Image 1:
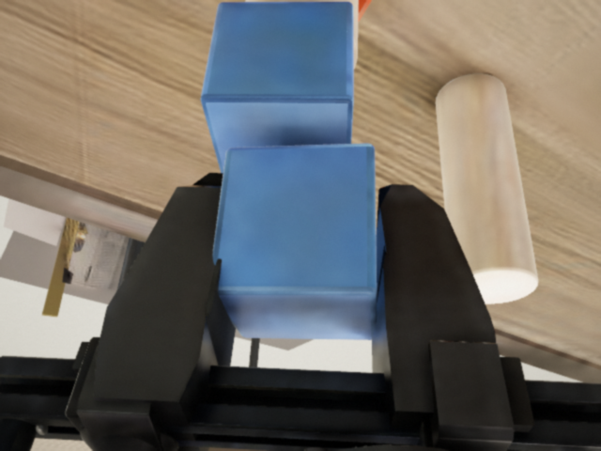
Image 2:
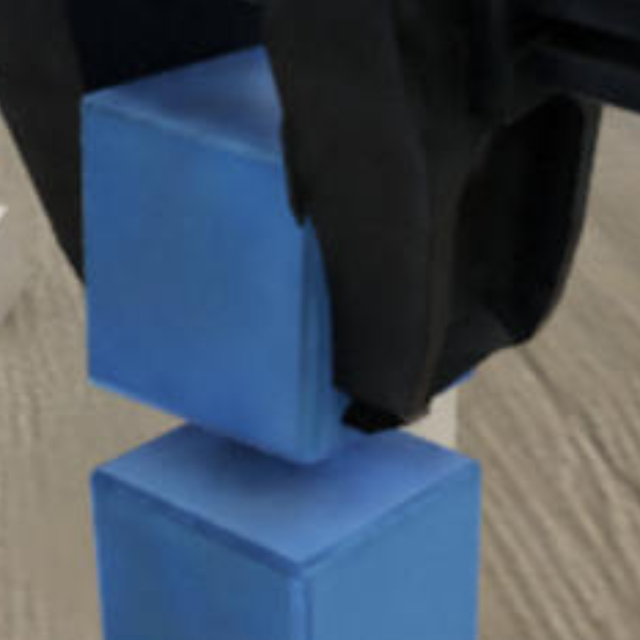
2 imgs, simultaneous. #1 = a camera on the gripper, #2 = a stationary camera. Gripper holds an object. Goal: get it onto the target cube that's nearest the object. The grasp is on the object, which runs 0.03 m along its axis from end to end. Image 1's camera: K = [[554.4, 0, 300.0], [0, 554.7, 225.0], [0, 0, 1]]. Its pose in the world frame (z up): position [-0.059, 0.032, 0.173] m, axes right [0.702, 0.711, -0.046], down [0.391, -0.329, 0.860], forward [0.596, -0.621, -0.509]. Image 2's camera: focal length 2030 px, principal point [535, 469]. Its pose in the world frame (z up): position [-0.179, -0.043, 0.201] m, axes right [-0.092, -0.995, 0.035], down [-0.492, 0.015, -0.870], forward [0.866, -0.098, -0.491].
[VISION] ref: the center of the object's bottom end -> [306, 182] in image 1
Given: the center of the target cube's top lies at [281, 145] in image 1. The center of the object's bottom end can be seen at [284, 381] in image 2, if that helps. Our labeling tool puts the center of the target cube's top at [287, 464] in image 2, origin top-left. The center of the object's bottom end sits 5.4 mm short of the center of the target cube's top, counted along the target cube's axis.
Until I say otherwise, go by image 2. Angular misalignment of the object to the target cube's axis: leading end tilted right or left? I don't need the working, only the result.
left

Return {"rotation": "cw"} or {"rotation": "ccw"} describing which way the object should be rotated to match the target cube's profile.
{"rotation": "cw"}

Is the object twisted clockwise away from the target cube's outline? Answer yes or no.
No

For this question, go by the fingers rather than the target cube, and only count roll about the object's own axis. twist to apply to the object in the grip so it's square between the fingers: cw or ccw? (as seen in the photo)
cw

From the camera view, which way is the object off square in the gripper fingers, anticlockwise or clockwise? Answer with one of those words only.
anticlockwise

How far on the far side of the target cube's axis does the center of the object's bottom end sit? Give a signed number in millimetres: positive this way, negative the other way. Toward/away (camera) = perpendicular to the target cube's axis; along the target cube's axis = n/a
7.9

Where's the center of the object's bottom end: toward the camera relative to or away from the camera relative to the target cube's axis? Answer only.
away

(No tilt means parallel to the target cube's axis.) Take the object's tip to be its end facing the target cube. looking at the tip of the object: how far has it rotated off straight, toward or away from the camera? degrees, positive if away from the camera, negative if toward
-2.4°

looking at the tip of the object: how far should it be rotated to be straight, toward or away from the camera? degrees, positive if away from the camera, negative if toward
+2.4°

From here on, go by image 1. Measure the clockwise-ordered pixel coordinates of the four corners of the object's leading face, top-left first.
[224, 145], [374, 140], [375, 213], [253, 215]

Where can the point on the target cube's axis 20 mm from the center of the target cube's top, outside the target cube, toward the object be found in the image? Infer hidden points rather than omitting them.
[274, 227]

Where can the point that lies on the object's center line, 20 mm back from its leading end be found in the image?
[302, 269]

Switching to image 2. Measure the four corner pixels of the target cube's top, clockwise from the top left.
[80, 469], [275, 373], [488, 460], [300, 572]

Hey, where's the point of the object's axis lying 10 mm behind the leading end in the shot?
[287, 291]

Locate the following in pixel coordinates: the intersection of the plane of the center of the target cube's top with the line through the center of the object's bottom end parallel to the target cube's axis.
[286, 427]

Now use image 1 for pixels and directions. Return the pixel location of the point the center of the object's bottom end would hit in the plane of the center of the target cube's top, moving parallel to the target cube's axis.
[307, 162]
